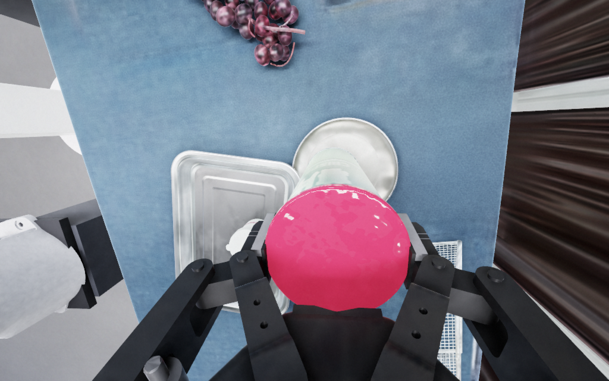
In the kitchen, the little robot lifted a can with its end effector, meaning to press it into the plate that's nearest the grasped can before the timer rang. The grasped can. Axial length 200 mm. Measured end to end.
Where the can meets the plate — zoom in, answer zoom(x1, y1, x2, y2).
zoom(190, 80, 410, 300)
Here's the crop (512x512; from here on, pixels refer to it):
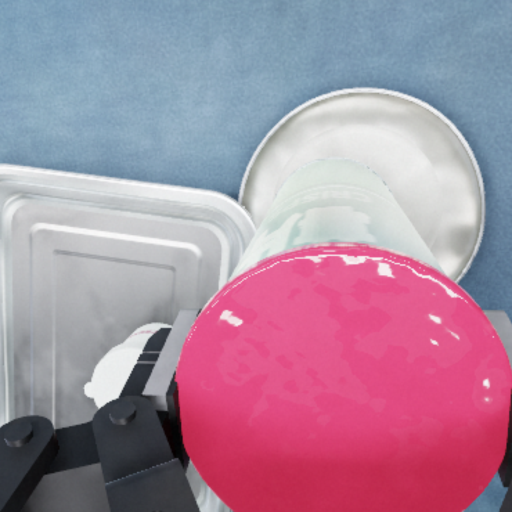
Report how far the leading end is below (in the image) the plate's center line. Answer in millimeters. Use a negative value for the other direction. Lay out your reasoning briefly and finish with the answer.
Leading end at (333, 220), plate at (359, 216)
Gap along the axis ≈ 9.4 mm
Pushed straight in, it lands at (333, 216)
Its miss has a component of 1.3 px down in the image
Scale that way ≈ 1.75 px/mm
Offset = 1.3 / 1.75 = 0.7 mm
Final answer: 0.7
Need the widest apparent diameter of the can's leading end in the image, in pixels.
126 px
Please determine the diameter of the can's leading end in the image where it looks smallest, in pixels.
122 px
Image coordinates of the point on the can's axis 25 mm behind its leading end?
(333, 230)
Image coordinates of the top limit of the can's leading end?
(335, 156)
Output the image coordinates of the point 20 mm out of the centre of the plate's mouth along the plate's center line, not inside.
(360, 223)
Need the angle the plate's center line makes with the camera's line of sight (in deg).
11°
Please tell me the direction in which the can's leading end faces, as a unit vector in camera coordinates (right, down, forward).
[0.11, -0.26, 0.96]
